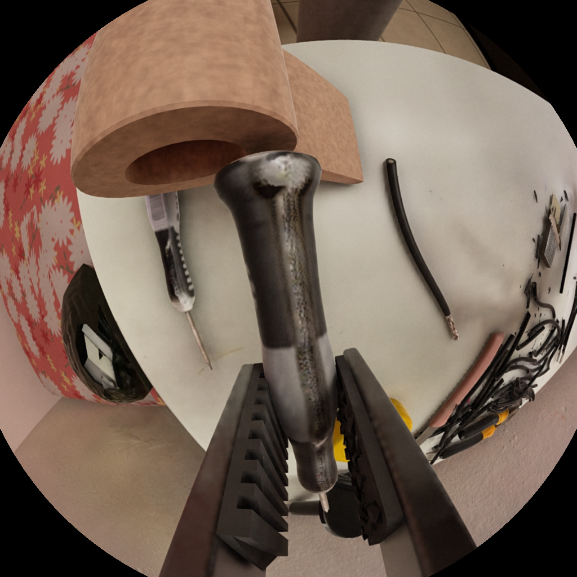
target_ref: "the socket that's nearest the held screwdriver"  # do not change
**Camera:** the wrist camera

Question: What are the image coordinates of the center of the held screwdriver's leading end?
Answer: (265, 166)
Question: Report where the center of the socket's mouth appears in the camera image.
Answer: (185, 166)
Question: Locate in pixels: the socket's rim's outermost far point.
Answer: (195, 179)
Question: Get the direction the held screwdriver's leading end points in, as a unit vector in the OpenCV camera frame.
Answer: [-0.16, -0.96, -0.24]
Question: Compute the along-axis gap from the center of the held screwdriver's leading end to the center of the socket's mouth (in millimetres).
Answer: 3.6 mm
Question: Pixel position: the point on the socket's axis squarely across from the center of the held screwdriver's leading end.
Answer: (187, 183)
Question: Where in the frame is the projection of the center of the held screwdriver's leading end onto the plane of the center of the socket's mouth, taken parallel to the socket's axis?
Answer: (262, 148)
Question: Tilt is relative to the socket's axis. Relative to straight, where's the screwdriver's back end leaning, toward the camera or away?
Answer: It's leaning toward the camera.
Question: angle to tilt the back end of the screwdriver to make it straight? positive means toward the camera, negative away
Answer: -4°
